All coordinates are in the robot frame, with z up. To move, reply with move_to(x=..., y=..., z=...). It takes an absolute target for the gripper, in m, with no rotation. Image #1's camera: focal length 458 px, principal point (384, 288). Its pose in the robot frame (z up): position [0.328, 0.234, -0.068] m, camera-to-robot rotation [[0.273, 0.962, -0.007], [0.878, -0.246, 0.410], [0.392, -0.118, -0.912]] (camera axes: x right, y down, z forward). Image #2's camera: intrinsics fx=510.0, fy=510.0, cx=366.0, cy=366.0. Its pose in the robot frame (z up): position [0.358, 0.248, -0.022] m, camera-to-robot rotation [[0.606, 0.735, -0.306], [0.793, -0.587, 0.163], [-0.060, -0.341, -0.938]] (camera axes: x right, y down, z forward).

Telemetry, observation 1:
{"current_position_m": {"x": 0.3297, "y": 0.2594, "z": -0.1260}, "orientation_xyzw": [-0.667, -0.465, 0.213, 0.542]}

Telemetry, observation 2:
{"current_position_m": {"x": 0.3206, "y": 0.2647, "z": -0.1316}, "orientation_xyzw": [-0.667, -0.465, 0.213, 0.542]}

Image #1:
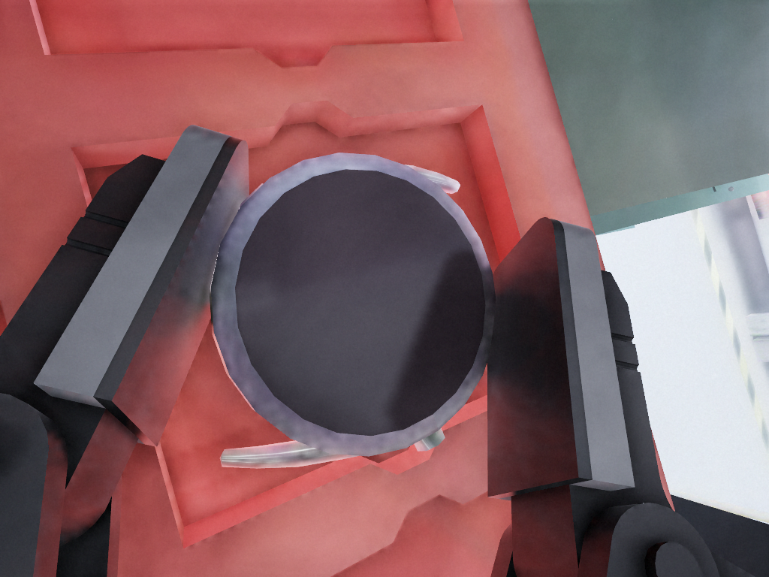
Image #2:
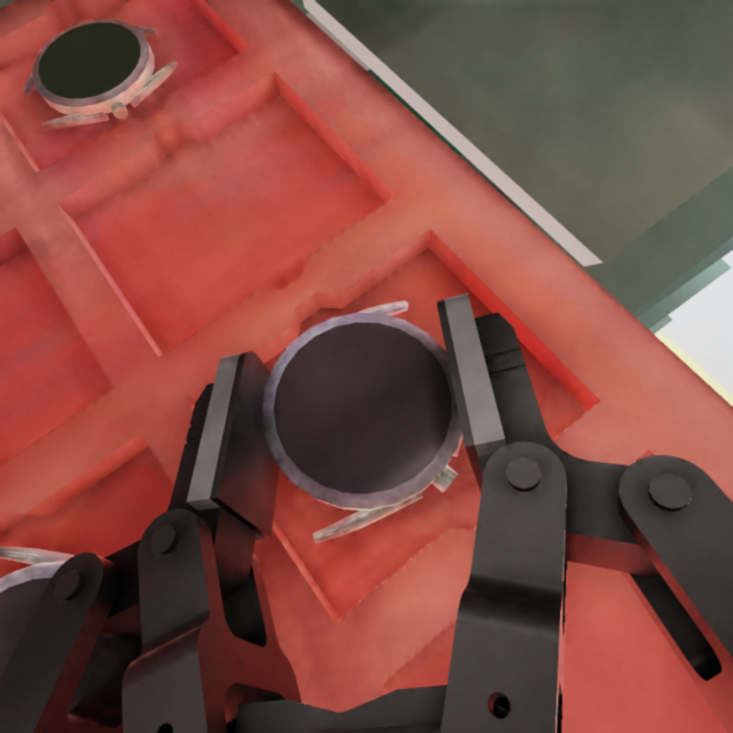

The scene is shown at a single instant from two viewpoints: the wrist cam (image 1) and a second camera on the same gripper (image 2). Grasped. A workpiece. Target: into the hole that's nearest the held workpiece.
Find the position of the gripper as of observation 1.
{"x": 0.3297, "y": 0.2594, "z": -0.1260}
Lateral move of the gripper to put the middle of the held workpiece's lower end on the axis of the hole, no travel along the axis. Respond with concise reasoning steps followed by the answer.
Now at {"x": 0.3206, "y": 0.2647, "z": -0.1316}
Move by {"x": -0.0035, "y": 0.0097, "z": 0.0000}
x: 0.3206 - 0.0035 = 0.3171
y: 0.2647 + 0.0097 = 0.2744
z: -0.1316 + 0.0000 = -0.1316
Final answer: move_to(x=0.3171, y=0.2744, z=-0.1316)
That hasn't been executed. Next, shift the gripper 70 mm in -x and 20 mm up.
move_to(x=0.2506, y=0.2647, z=-0.1116)
